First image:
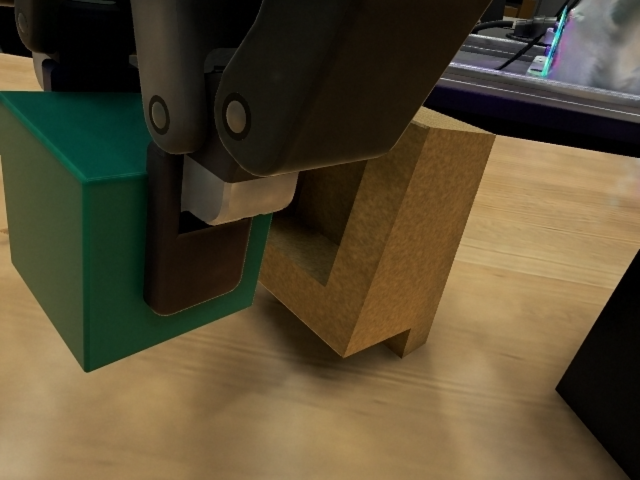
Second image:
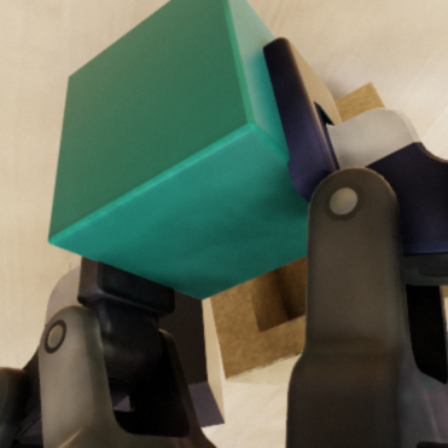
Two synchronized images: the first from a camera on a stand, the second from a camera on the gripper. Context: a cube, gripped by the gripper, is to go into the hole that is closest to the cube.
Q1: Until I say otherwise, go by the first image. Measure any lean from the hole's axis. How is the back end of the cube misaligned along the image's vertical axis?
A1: Tilted down
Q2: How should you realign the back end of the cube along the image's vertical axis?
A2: Tilt it up
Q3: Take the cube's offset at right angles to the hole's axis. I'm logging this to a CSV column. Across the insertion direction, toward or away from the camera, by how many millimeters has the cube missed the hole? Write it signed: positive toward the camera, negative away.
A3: -1
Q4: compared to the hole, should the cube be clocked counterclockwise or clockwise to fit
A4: counterclockwise
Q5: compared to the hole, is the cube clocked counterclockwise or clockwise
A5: clockwise
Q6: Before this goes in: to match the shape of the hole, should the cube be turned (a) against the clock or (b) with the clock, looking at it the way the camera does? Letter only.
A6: a
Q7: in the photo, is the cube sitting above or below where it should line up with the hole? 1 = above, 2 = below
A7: 2
